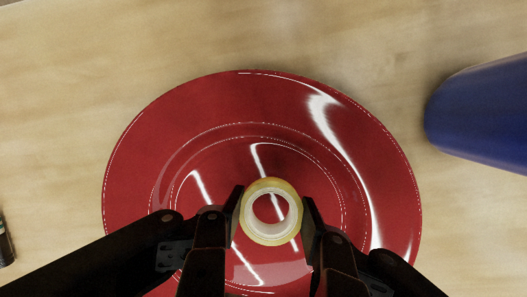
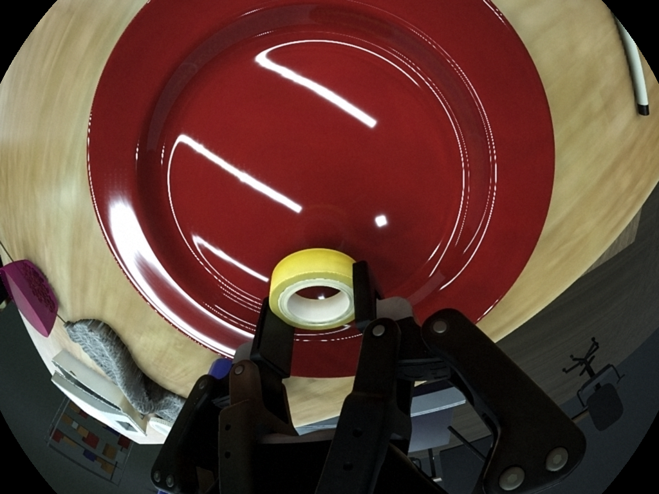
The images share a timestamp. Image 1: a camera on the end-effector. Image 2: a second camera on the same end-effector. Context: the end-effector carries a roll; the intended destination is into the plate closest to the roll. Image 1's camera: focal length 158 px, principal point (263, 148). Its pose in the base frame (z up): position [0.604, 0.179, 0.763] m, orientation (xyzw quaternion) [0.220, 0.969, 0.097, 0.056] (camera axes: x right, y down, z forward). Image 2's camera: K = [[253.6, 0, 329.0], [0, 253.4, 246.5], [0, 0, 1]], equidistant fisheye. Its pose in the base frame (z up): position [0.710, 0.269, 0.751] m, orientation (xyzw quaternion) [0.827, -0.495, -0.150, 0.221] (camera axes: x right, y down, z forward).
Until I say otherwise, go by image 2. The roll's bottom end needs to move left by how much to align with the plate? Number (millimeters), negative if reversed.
+13.4

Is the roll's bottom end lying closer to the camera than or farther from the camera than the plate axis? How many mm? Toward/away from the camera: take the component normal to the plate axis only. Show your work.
Image 2: leading end at (317, 281), plate at (301, 211)
Image 1: leading end at (270, 205), plate at (252, 234)
Let g be the gap along the axis, d the offset away from image 2's camera, and s the offset to the right in image 2
s ≈ 13.4 mm
In image 2 it looks 30.4 mm out along the axis: 0.41 g + 0.9 d - 0.13 s = 30.4
In image 1 it looks -21.4 mm out along the axis: 0.66 g - 0.59 d - 0.46 s = -21.4
Solving: g = 6.3 mm, d = 32.9 mm
=> 32.9 mm farther

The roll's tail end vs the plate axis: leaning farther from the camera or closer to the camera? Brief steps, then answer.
If it were straight, the roll would be seen about 39° from end-on
It's seen about 49° from end-on
Its tail end leans 49 - 39 = 10° farther from the camera, so its leading end points closer to the camera
=> farther

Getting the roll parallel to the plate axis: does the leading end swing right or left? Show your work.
Leading end at (317, 281)
10 mm back along its center line: (318, 297)
If it were straight, that would be at (315, 295)
The difference has a component of 2.7 px right
At about 2.15 px/mm, that's 2.7 / 2.15 = 1.3 mm
Its tail end leans asin(1.3 / 10) = 7° that way, so its leading end points left
=> right

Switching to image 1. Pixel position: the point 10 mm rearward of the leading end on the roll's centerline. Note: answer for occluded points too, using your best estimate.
(270, 211)

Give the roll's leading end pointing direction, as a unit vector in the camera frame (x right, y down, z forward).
[0.03, -0.02, 1.00]

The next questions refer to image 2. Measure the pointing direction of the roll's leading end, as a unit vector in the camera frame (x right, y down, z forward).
[-0.06, -0.66, 0.75]

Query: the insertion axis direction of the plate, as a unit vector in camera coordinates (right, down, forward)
[0.03, -0.51, 0.86]

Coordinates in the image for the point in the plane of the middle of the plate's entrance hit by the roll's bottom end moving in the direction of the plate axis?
(318, 274)

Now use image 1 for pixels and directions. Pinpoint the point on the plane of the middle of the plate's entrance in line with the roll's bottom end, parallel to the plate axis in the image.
(270, 201)
